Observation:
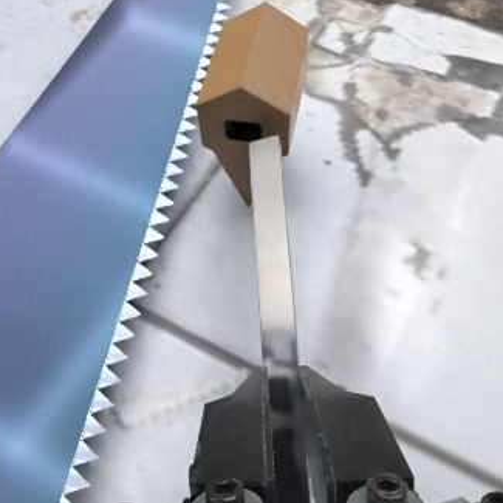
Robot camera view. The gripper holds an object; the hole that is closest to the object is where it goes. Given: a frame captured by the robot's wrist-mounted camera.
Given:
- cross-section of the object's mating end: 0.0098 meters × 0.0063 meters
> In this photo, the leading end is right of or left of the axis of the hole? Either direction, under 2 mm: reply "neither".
Right
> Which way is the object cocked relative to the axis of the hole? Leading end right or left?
Left
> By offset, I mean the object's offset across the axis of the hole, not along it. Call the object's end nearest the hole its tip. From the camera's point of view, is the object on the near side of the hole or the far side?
The near side.
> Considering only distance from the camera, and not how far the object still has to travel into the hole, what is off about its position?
It is too close to the camera
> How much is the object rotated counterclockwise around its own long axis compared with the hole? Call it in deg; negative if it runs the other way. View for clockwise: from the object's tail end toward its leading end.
8.1
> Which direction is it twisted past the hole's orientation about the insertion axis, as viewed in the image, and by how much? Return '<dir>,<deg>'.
counterclockwise,8.1
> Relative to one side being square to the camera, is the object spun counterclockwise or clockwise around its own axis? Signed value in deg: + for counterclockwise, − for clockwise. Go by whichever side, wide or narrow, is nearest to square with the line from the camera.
6.2
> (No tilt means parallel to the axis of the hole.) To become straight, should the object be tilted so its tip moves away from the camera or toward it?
It should be tilted so its tip moves away from the camera.
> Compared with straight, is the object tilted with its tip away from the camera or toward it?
It's tilted with its tip toward the camera.
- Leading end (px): (265, 144)
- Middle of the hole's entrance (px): (243, 131)
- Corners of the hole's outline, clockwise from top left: (224, 119), (260, 123), (261, 142), (226, 138)
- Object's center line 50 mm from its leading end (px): (276, 289)
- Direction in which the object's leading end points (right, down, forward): [-0.04, -0.92, 0.39]
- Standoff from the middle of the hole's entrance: 5.0 mm
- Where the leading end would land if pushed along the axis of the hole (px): (267, 132)
